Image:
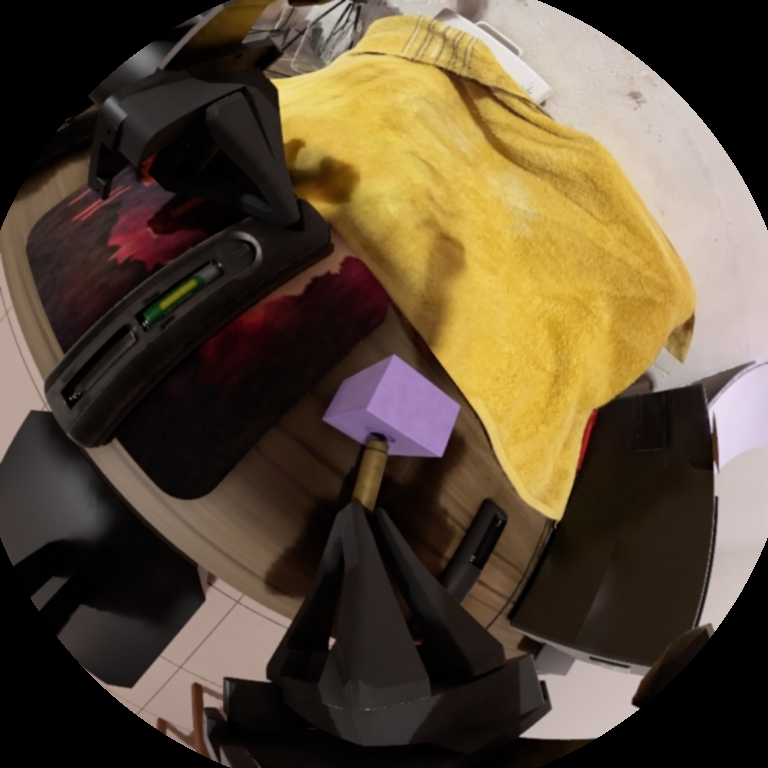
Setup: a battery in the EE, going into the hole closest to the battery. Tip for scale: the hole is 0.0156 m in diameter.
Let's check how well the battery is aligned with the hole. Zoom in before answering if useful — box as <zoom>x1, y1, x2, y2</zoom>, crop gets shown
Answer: <zoom>310, 400, 450, 540</zoom>
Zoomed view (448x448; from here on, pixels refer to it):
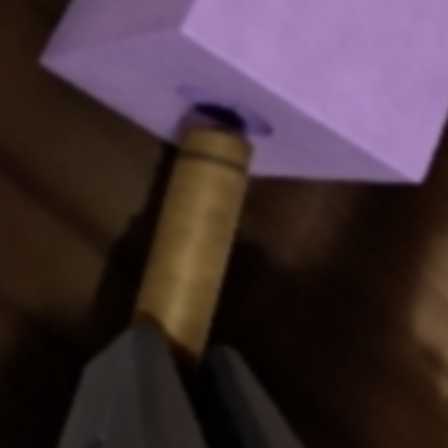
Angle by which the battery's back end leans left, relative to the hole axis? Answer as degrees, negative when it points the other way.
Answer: -10
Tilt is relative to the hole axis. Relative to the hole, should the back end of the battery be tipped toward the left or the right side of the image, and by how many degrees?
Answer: Toward the left side, 10 degrees
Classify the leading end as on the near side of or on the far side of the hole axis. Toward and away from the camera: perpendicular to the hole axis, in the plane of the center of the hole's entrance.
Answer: near side
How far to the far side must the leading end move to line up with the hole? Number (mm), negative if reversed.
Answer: 5.0
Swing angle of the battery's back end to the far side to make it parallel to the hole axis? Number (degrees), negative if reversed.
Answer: 0
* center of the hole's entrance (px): (224, 111)
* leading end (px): (221, 129)
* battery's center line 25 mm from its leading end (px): (176, 301)
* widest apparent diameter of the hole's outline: 107 px
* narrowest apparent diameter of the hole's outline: 27 px
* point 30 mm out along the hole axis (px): (135, 296)
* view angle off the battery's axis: 77 deg
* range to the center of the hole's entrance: 13.4 cm
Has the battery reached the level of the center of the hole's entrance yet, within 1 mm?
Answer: no
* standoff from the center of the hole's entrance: 3.8 mm
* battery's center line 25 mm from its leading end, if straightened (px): (144, 290)
